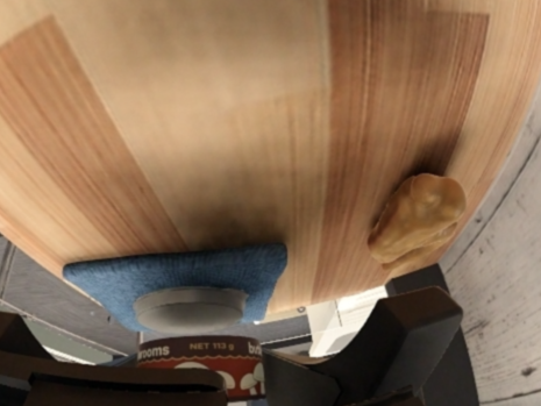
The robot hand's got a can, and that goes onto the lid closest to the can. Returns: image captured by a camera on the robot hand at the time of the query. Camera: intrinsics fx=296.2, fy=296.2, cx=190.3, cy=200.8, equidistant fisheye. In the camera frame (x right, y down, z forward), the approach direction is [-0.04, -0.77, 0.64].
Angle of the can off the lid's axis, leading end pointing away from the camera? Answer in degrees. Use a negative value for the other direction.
0
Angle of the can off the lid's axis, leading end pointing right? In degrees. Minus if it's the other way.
1
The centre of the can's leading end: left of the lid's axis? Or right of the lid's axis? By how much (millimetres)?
5 mm right
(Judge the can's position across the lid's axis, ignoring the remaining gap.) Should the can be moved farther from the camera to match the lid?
Yes
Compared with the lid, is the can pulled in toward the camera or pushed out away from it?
Pulled in
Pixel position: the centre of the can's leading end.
[199, 349]
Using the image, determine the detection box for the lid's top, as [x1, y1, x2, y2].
[136, 303, 243, 334]
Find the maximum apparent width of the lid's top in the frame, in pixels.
108
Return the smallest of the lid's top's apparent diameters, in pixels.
31
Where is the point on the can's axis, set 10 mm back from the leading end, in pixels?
[200, 367]
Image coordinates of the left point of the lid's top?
[136, 322]
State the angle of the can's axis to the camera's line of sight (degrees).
79
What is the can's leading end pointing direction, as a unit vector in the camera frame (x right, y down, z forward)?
[-0.02, -0.77, 0.64]
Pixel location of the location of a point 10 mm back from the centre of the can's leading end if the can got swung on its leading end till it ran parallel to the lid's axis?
[200, 367]
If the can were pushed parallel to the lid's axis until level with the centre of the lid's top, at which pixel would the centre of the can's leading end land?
[197, 317]
